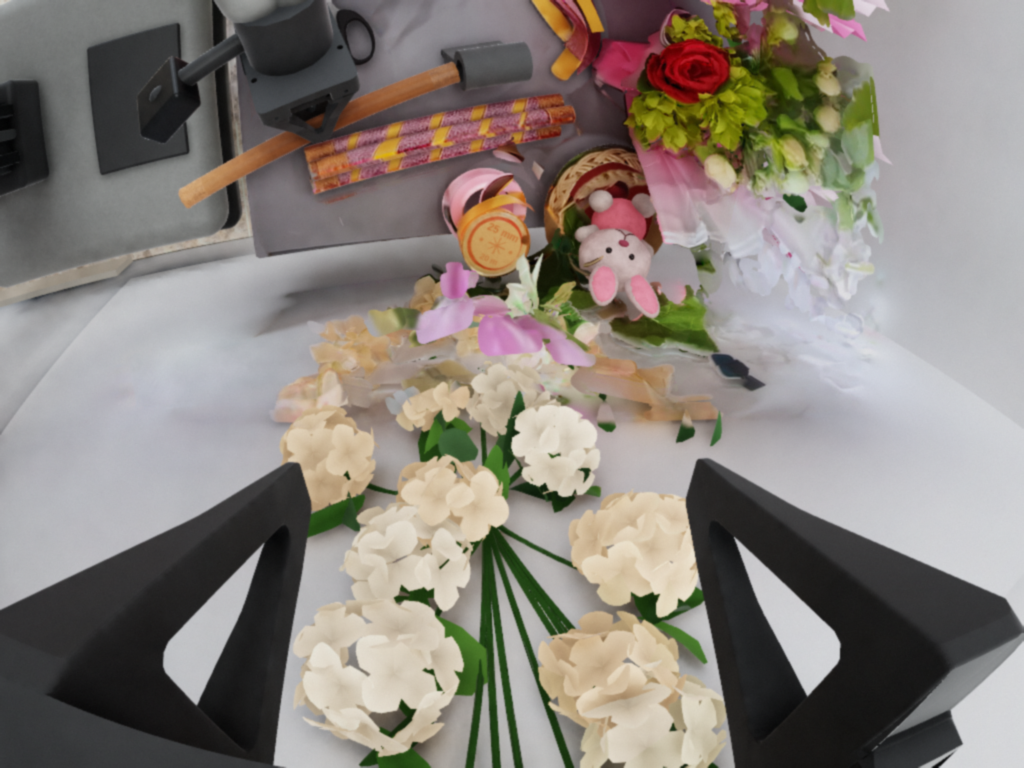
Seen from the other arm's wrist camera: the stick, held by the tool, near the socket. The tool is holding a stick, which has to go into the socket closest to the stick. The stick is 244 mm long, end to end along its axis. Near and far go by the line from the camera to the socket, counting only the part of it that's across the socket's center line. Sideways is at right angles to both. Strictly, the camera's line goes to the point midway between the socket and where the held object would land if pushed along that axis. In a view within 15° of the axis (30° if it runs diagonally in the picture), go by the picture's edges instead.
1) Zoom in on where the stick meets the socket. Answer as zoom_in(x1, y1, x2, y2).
zoom_in(380, 0, 480, 100)
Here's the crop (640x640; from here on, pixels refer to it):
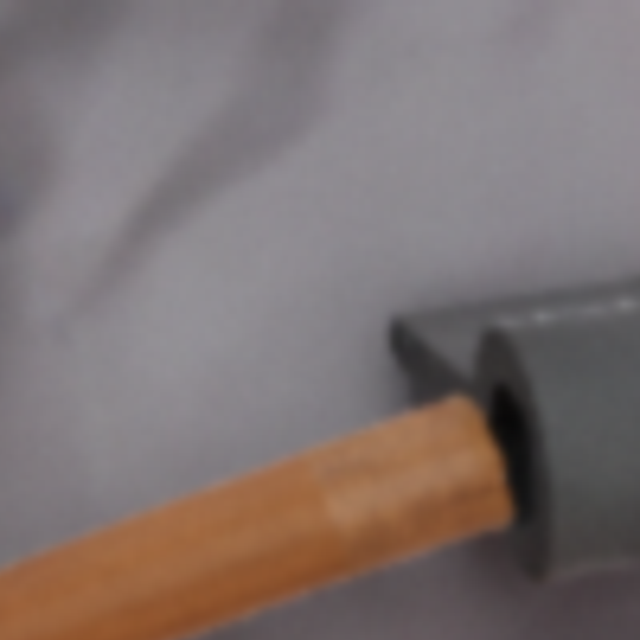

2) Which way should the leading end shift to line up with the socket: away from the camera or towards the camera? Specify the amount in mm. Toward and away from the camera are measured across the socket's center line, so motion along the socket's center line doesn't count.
Unclear from this view: somewhere between 1 mm away and 16 mm away. I'd look again from closer, or from another side.

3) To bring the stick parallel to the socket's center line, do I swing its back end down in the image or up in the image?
up
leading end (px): (489, 457)
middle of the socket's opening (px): (512, 453)
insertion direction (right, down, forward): [0.93, -0.30, 0.19]
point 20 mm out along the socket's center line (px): (360, 481)
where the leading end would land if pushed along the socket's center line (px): (521, 451)
